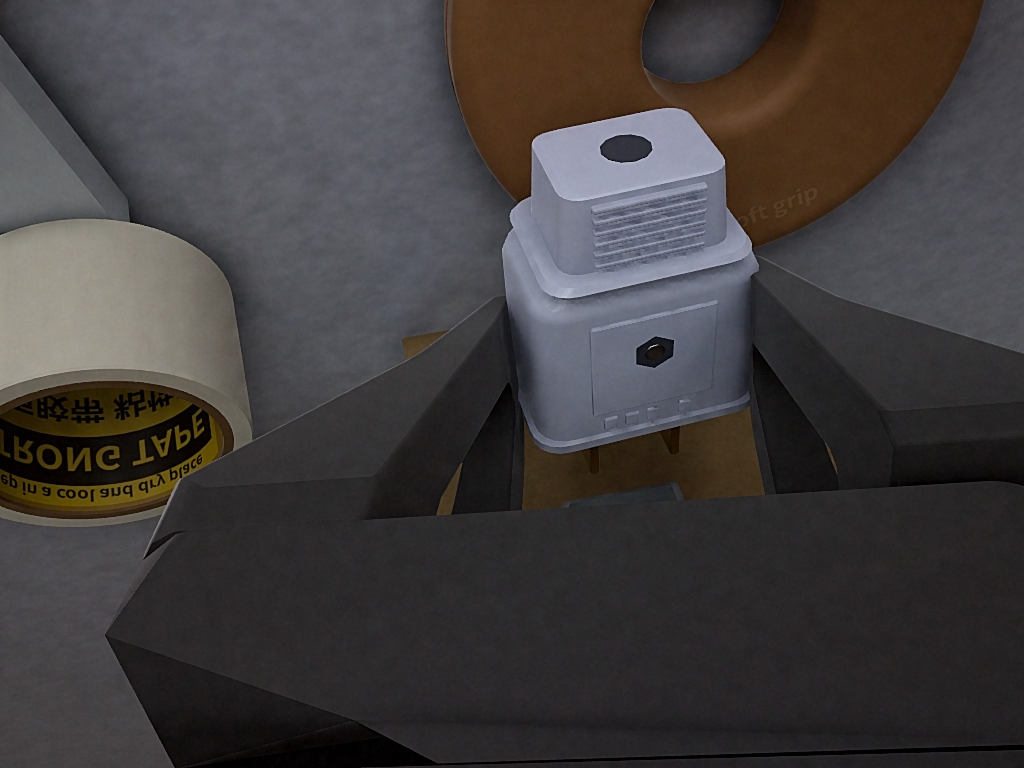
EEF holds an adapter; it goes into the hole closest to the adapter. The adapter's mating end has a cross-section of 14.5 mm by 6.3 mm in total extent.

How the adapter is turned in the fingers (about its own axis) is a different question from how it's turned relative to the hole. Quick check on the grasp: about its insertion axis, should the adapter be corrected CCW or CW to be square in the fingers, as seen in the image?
CW
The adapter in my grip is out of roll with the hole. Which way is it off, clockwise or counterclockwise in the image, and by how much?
Counterclockwise, by 3.5°.
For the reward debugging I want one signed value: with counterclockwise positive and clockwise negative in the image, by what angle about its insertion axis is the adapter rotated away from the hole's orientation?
3.5°
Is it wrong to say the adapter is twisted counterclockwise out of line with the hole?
No
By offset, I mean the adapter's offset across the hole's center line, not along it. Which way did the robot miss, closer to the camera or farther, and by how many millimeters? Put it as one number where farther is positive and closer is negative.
+3.2 mm
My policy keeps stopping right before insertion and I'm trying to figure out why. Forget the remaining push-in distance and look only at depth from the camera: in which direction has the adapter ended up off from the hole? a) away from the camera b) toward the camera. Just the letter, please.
a
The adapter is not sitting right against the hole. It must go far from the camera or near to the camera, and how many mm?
Near to the camera, by 3.2 mm.
